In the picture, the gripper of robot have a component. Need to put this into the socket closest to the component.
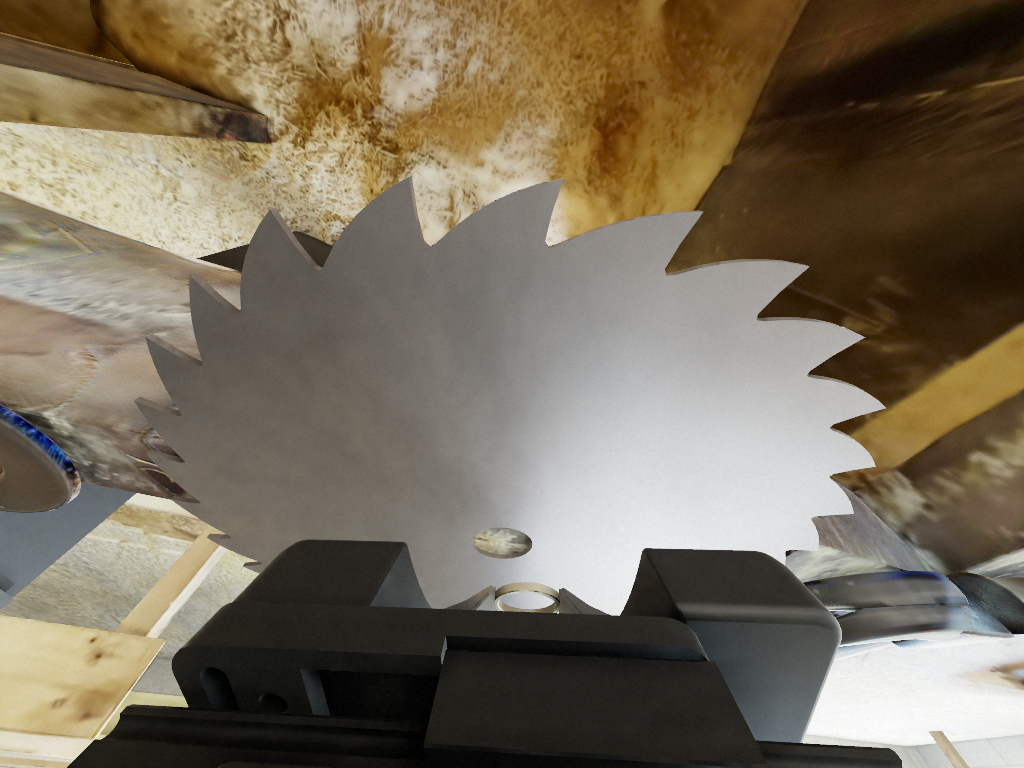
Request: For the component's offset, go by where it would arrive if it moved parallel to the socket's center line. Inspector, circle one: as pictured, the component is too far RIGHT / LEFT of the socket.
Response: Right
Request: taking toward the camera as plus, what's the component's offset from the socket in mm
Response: -4.4 mm
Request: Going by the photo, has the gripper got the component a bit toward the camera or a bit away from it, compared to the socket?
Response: A bit away from the camera, 4.4 mm.
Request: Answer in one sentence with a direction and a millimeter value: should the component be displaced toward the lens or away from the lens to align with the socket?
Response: It should be displaced 4.4 mm toward the lens.
